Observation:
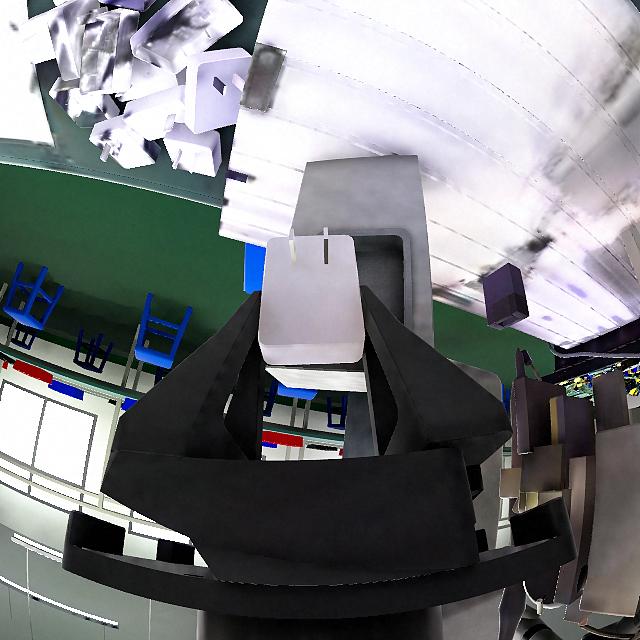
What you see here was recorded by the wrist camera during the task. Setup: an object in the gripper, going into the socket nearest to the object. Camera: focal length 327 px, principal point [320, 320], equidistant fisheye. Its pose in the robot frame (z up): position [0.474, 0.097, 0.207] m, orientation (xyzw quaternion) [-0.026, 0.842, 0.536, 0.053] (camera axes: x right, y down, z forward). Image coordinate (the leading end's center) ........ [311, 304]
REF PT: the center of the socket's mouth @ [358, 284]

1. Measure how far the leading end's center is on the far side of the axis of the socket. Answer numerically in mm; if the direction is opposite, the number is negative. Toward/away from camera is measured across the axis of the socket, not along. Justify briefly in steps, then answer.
Leading end at [311, 304], socket at [358, 284]
Gap along the axis ≈ 10.7 mm
Pushed straight in, it lands at [317, 316]
Its miss has a component of 17.0 px nearer to the camera
Scale that way ≈ 1.92 px/mm
Offset = 17.0 / 1.92 = 8.9 mm
So: -8.9
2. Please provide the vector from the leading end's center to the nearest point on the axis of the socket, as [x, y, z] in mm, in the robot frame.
[-16.7, -3.5, -16.4]
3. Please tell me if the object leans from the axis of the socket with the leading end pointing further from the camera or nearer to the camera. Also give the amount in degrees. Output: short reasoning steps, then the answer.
If it were straight, the object would be seen about 32° from end-on
It's seen about 35° from end-on
Its rear end leans 35 - 32 = 3° further from the camera, so its leading end points nearer to the camera
So: Nearer, 3°
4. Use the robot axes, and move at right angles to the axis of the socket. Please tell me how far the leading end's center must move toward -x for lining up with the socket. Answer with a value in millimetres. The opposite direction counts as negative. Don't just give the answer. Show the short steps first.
Move to the right ≈ 22.0 mm, along [-0.91, -0.19, -0.37]
Move further from the camera ≈ 8.9 mm, along [0.36, 0.08, -0.93]
x: 22.0 × -0.91 + 8.9 × 0.36 = -16.8 mm
So: 16.8
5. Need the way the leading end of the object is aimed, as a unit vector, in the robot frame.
[-0.02, 0.99, 0.12]
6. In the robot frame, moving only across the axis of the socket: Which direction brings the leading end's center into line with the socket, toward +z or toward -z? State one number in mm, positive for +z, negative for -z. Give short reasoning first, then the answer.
Move to the right ≈ 22.0 mm, along [-0.91, -0.19, -0.37]
Move further from the camera ≈ 8.9 mm, along [0.36, 0.08, -0.93]
z: 22.0 × -0.37 + 8.9 × -0.93 = -16.4 mm
So: -16.4
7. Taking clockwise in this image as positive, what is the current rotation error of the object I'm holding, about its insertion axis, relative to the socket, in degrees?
-9°
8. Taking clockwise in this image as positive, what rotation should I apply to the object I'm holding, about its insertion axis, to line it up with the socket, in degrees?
+9°
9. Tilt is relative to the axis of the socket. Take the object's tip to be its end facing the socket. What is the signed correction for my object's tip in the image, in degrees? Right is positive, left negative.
13°
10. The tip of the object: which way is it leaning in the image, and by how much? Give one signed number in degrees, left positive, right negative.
13°
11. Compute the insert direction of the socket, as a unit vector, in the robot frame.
[-0.21, 0.98, 0.00]
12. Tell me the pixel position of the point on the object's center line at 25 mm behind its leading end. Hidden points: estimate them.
[309, 264]
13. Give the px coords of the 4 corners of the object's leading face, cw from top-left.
[270, 258], [351, 255], [363, 362], [262, 365]
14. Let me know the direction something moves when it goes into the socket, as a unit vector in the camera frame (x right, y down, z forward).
[0.22, 0.44, 0.87]
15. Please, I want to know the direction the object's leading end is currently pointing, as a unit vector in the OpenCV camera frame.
[0.02, 0.53, 0.85]
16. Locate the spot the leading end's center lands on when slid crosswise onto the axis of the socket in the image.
[355, 270]
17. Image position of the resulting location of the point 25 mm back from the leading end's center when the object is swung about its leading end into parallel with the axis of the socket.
[294, 270]
